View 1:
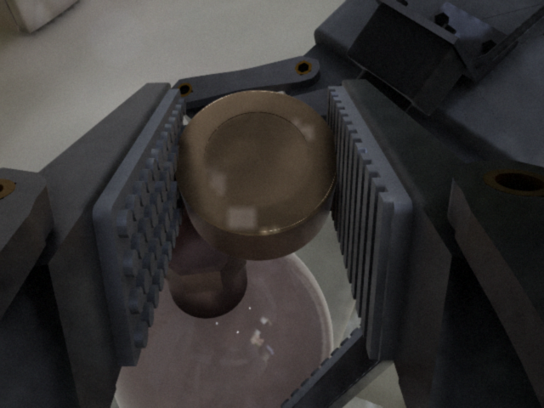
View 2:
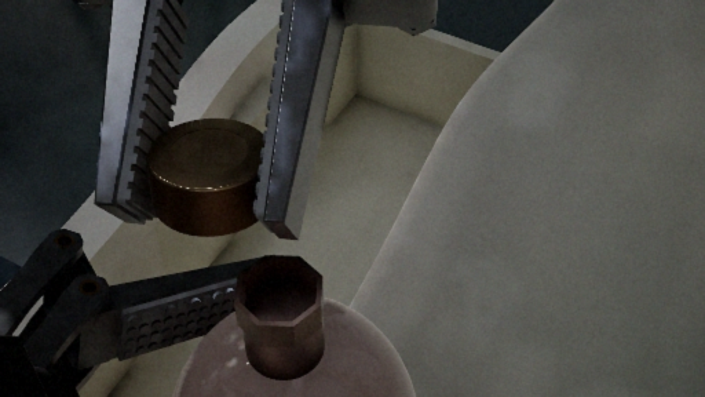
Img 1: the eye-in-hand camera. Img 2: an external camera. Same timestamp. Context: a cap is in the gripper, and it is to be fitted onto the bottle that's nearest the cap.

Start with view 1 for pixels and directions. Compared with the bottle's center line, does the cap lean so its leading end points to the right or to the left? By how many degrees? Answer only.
1.4° right
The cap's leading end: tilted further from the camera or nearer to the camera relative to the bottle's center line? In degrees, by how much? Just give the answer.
10.0° further
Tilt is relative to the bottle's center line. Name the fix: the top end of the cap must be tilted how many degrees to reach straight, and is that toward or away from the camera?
10.0 degrees away from the camera
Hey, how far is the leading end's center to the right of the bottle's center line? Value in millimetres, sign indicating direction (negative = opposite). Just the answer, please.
14.5
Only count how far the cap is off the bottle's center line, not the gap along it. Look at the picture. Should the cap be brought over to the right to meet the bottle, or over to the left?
left
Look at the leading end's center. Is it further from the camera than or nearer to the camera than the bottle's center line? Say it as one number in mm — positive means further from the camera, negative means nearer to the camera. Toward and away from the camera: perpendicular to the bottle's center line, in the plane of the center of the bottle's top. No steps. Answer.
-8.6
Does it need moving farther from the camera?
Yes.
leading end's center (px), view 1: (258, 192)
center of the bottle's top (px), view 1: (197, 233)
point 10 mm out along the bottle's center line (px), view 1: (192, 210)
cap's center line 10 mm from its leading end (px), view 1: (257, 168)
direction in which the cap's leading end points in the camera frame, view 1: [0.00, 0.41, 0.91]
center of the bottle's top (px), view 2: (278, 289)
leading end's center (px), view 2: (213, 199)
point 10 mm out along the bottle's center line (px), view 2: (275, 265)
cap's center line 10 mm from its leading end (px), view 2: (210, 166)
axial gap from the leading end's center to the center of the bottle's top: 25.4 mm
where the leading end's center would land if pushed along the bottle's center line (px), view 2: (224, 263)
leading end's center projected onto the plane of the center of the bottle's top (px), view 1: (261, 254)
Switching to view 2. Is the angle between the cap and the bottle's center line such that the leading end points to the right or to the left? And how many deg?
3.2° left
